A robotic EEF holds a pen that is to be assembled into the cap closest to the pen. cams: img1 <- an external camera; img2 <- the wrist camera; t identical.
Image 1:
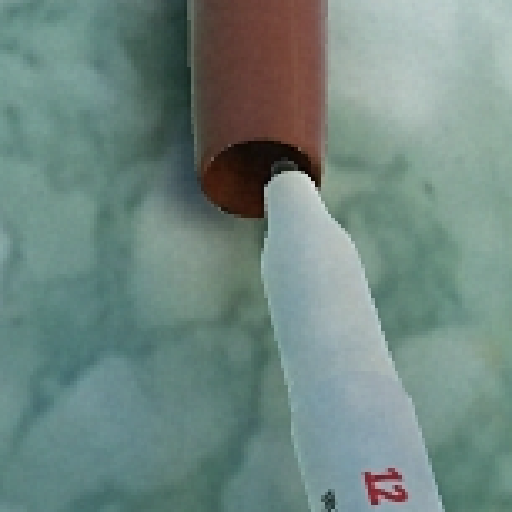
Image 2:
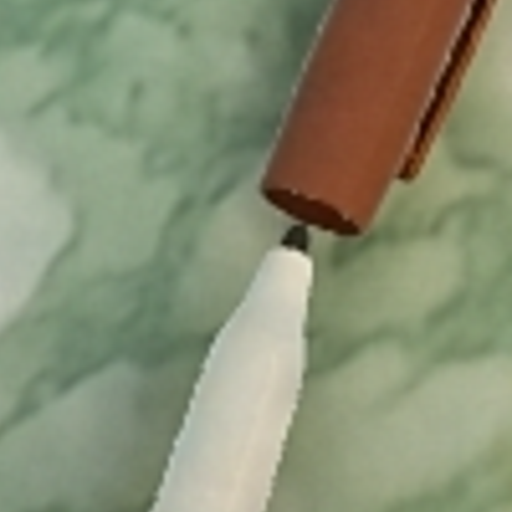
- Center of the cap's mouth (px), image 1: (260, 178)
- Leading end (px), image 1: (282, 163)
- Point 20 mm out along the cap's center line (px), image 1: (263, 356)
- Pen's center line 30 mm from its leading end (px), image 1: (345, 396)
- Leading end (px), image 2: (301, 224)
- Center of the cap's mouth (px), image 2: (311, 212)
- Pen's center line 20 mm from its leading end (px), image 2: (233, 433)
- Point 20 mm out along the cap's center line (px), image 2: (224, 417)
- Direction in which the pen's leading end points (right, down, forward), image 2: [0.32, -0.86, 0.39]
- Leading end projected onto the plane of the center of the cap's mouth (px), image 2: (312, 198)
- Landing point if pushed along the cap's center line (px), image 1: (281, 141)
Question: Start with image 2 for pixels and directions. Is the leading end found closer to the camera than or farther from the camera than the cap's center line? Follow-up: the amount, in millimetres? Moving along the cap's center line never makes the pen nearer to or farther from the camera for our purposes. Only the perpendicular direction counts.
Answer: Closer, 4.9 mm
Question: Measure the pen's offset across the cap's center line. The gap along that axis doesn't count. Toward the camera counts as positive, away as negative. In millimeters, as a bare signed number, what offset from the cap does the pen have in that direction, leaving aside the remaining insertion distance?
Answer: 4.9
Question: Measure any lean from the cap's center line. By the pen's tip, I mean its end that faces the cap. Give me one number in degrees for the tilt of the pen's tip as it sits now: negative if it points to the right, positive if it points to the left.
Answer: +4.7°
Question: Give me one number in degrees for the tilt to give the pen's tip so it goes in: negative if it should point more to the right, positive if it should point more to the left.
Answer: -4.7°
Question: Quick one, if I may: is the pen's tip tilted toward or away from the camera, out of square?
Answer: Away
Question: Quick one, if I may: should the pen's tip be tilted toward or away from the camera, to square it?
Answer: Toward
